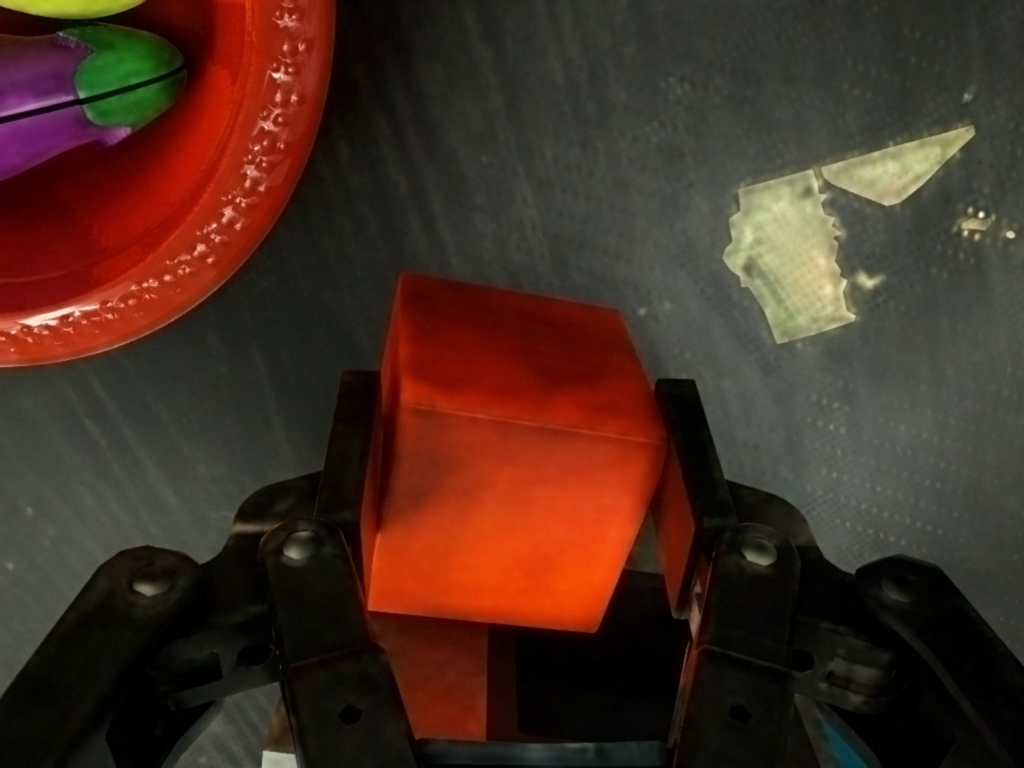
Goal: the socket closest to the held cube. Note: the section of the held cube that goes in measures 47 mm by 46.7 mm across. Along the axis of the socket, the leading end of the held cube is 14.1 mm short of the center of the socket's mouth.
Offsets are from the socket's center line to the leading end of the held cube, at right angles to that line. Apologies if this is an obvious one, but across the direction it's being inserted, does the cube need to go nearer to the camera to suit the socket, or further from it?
nearer
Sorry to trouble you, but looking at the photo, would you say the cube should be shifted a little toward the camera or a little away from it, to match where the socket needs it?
toward
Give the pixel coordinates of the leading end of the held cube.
[471, 540]
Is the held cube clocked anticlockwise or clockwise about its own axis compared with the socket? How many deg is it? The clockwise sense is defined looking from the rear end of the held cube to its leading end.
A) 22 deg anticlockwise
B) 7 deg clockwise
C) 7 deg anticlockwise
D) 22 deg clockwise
C
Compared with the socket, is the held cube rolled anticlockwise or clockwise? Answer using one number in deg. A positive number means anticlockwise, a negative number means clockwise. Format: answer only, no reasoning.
+7
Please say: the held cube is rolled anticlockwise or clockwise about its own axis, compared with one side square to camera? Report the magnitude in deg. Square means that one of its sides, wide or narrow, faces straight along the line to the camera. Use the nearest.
15 deg anticlockwise
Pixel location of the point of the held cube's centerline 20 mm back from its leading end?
[494, 465]
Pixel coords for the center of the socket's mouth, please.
[637, 656]
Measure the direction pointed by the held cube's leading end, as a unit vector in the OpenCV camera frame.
[-0.25, 0.83, 0.51]
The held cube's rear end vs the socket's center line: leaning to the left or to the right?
right
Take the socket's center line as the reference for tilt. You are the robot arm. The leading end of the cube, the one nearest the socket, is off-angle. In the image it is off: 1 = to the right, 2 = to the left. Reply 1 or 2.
2
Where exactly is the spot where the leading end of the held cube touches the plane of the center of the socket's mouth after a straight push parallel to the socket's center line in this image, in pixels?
[462, 595]
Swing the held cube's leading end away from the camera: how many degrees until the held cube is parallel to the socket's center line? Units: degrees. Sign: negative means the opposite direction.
-7
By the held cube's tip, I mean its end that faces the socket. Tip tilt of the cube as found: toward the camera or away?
As found, the tip is tilted 7° away from the camera.
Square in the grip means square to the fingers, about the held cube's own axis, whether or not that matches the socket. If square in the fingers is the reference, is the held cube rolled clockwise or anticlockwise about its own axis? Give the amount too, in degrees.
4 deg anticlockwise
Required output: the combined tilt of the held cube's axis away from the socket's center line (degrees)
9
